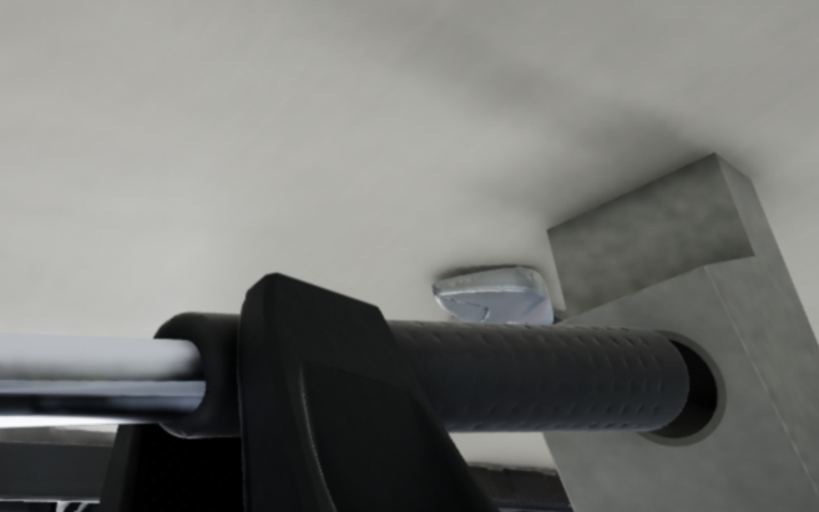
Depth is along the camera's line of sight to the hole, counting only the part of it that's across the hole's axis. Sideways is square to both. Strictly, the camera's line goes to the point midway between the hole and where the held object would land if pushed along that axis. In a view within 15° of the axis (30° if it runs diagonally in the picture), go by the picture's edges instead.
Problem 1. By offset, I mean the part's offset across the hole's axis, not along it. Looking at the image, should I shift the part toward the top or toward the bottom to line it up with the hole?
Shift it toward the bottom of the image.

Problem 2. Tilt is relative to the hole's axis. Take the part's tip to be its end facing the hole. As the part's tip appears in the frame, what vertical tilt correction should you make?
Tip tilted up

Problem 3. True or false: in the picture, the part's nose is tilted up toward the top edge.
False

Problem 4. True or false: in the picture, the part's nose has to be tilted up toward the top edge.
True

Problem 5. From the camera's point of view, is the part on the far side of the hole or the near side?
The near side
